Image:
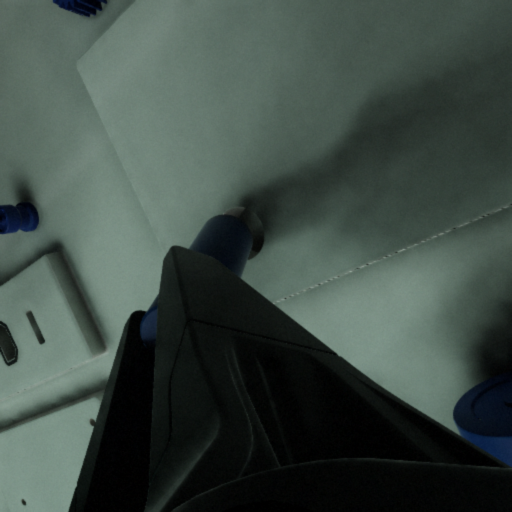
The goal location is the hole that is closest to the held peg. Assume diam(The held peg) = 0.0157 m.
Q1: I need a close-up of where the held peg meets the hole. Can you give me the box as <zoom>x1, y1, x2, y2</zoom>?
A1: <zoom>170, 190, 280, 300</zoom>
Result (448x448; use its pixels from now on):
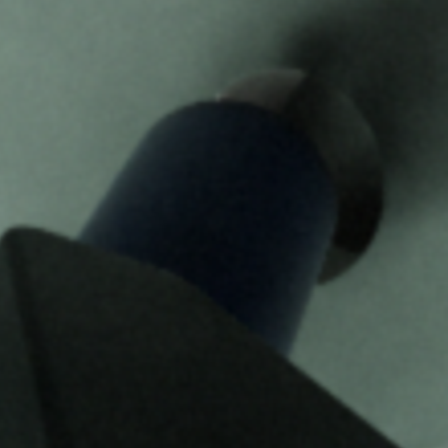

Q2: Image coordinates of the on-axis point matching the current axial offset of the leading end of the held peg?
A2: (232, 195)

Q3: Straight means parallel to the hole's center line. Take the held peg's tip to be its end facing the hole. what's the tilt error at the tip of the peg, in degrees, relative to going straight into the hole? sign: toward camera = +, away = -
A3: -13°

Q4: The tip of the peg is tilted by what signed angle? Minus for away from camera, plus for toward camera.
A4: -13°

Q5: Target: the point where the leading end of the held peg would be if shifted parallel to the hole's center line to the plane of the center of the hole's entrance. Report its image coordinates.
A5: (284, 182)

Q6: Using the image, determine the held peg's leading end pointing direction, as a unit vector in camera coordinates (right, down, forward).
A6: [0.14, -0.43, 0.89]

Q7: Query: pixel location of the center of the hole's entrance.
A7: (284, 179)

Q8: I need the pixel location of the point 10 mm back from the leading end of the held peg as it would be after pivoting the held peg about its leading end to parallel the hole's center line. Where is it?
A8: (157, 221)

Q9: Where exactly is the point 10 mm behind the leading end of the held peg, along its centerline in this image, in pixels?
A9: (202, 256)

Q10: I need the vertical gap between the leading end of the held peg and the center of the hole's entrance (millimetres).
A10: 8.0

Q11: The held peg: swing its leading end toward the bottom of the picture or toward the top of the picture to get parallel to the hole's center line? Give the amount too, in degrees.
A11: 19° down
